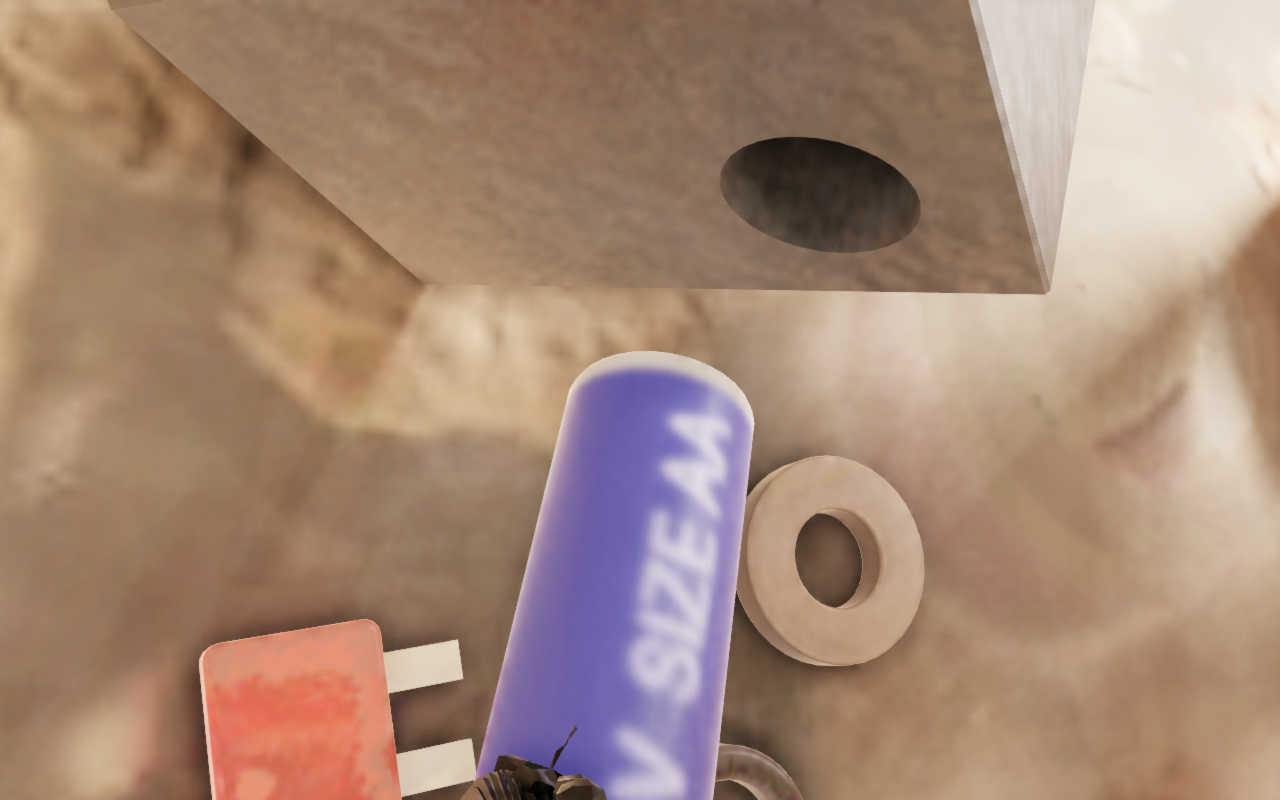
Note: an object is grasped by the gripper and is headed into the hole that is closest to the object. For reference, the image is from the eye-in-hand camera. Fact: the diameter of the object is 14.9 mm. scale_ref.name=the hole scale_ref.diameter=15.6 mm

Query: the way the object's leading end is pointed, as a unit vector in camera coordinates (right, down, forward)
[0.15, -0.78, 0.61]
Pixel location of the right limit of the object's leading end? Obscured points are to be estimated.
x=747, y=409
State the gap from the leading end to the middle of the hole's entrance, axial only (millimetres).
15.5
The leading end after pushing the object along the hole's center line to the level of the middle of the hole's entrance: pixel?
x=709, y=231
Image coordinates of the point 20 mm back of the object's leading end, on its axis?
x=624, y=617
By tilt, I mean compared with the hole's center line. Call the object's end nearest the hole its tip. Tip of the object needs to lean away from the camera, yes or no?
No
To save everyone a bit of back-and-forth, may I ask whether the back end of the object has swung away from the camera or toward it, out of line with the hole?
Toward
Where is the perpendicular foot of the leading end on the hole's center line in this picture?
x=774, y=378
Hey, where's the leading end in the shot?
x=663, y=394
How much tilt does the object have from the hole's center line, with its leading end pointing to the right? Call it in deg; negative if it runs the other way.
-5
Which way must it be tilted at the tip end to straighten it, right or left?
right
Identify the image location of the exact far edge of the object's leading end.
x=656, y=442
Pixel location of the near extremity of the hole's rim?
x=838, y=142
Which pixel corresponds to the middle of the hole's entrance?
x=818, y=199
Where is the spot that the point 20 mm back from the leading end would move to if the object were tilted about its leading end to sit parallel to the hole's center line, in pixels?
x=595, y=636
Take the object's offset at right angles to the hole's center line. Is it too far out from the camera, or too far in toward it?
Too far out from the camera, 9.0 mm.
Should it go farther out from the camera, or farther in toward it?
Farther in toward the camera, 9.0 mm.
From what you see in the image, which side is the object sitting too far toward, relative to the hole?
The left
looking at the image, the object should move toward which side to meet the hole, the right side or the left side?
the right side
